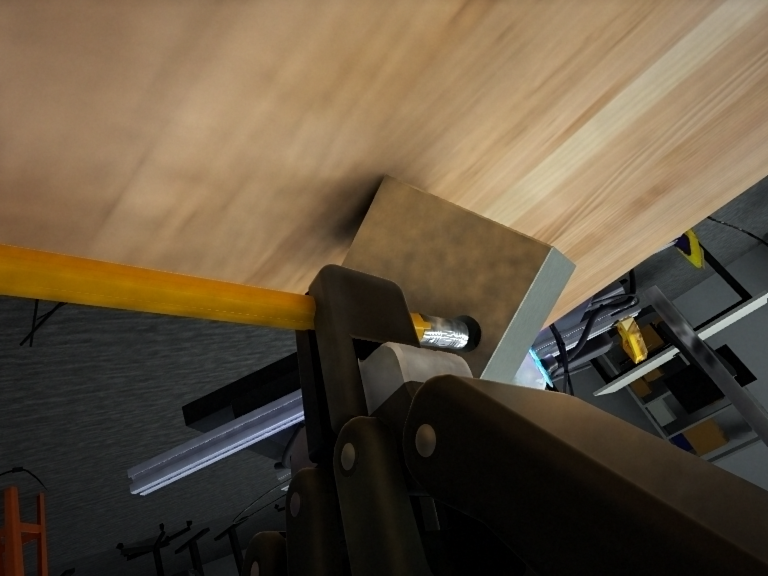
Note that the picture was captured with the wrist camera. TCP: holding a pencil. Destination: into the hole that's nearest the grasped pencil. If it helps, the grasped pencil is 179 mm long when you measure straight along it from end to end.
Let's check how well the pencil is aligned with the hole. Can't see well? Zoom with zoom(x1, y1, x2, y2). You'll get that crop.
zoom(400, 290, 510, 400)
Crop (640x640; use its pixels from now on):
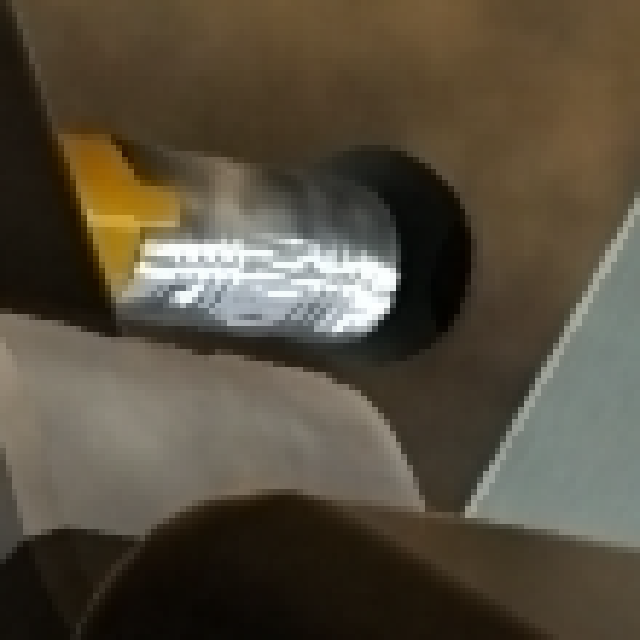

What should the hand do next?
Swing the pencil's back end 18.6 degrees toward the viewer, pivoting on its leading end. Then slide it straight in.
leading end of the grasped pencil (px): (343, 263)
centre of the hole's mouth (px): (367, 255)
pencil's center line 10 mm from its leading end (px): (183, 240)
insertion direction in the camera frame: [0.56, 0.16, 0.81]
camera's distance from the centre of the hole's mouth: 13.3 cm
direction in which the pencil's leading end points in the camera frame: [0.80, 0.16, 0.58]
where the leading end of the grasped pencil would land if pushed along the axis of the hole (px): (375, 269)
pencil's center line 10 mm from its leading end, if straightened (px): (242, 244)
